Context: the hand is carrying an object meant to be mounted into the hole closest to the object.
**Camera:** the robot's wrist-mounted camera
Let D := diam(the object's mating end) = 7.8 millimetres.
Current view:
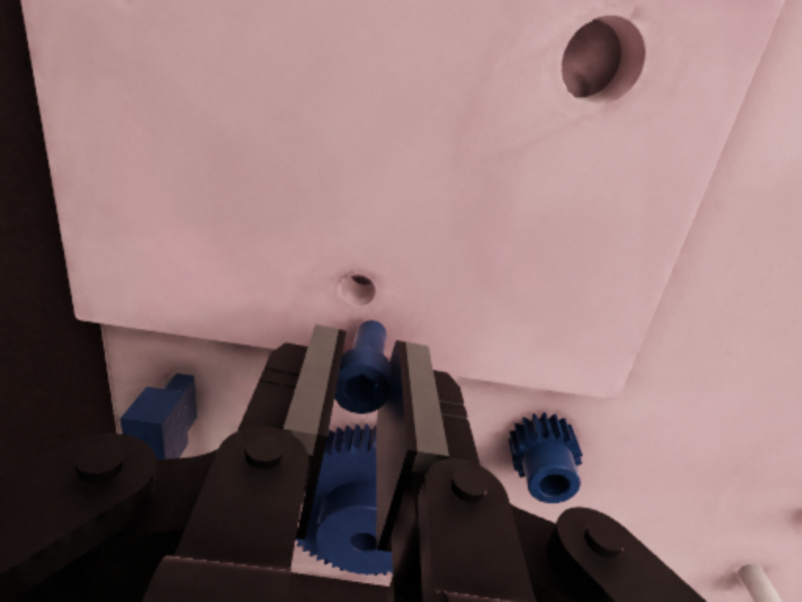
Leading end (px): [371, 333]
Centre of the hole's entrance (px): [358, 290]
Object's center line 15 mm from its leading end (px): [366, 362]
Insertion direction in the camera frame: [0.06, -0.45, 0.89]
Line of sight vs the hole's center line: 27°
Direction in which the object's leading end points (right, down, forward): [0.04, -0.38, 0.92]
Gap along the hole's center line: 3.3 mm
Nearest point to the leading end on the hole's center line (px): [356, 296]
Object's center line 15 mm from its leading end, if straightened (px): [364, 366]
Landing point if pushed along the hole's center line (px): [373, 326]
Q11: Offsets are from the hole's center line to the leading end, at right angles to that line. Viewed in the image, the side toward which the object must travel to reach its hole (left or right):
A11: Left
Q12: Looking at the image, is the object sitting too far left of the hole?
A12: No
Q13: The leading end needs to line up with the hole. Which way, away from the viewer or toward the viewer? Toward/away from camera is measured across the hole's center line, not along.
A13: Toward
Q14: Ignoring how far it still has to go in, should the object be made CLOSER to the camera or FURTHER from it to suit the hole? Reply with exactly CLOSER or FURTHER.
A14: CLOSER
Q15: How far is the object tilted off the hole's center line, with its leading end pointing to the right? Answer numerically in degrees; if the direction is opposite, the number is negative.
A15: 0
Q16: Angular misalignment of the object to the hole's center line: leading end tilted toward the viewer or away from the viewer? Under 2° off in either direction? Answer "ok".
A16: Away
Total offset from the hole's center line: 10.9 mm
